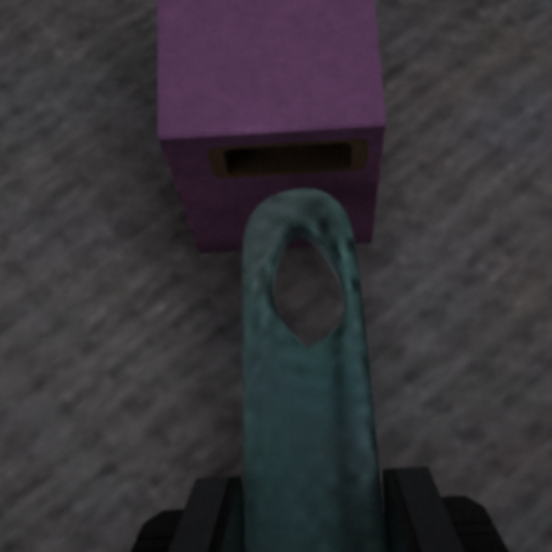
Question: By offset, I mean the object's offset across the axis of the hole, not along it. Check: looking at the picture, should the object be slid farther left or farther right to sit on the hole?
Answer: Farther left

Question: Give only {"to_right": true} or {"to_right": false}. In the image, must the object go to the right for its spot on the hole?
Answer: {"to_right": false}

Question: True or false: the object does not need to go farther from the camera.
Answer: True

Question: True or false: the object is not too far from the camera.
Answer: False

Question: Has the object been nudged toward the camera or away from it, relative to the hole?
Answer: Away from it

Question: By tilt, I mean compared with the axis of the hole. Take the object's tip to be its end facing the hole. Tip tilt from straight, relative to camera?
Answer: 6° toward the camera.

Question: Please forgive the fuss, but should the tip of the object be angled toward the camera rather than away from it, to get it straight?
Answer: No
